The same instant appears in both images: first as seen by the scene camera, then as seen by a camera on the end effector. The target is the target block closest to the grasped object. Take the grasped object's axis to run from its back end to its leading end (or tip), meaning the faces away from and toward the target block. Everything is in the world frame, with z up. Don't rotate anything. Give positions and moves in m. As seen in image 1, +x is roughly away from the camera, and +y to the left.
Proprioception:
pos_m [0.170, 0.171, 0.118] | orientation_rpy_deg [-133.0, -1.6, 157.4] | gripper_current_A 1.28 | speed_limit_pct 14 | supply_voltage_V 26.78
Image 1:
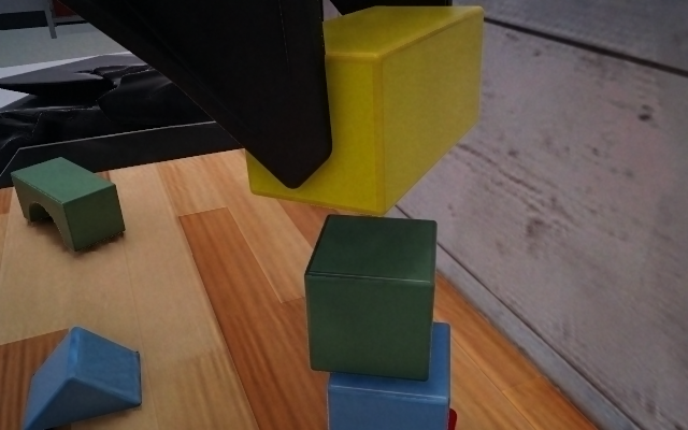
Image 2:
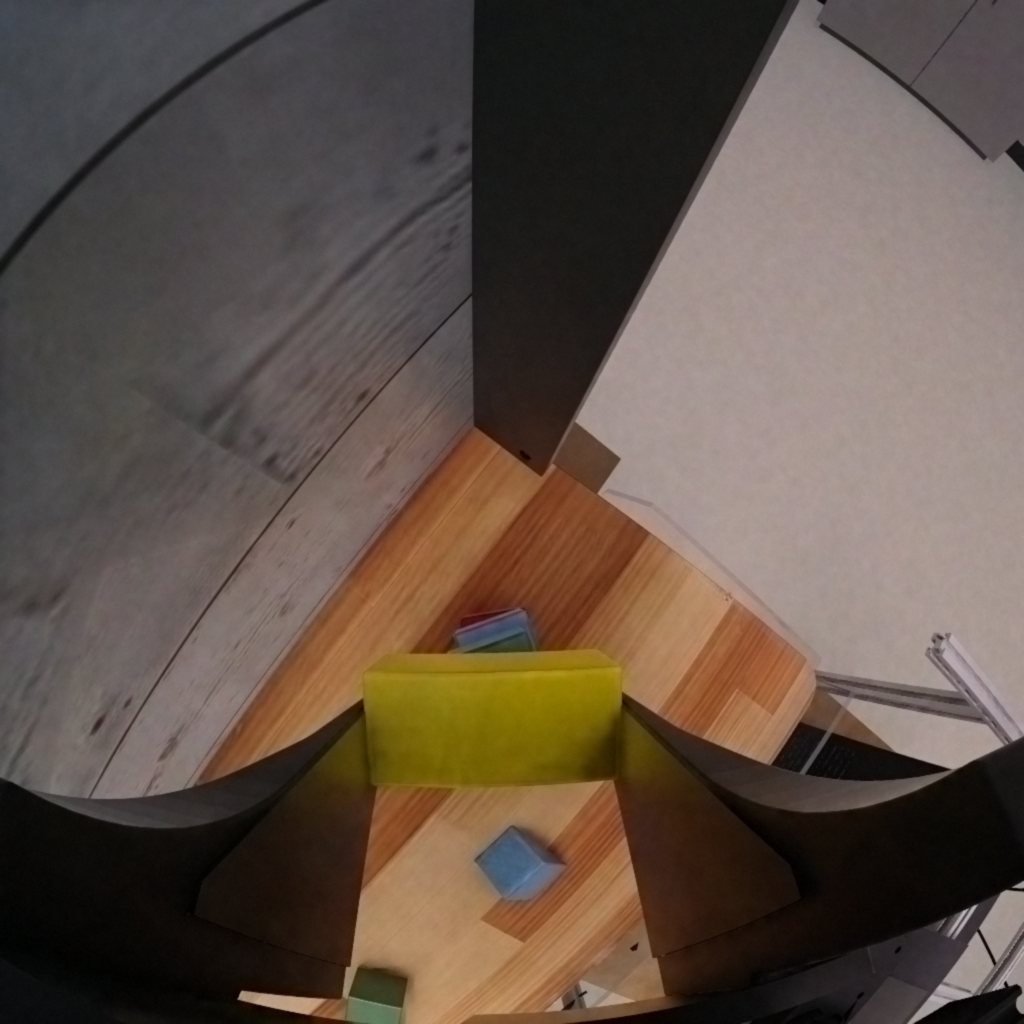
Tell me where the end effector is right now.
[0.170, 0.171, 0.118]

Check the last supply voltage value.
26.78 V

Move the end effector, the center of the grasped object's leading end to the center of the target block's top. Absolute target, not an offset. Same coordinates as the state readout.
[0.167, 0.172, 0.096]
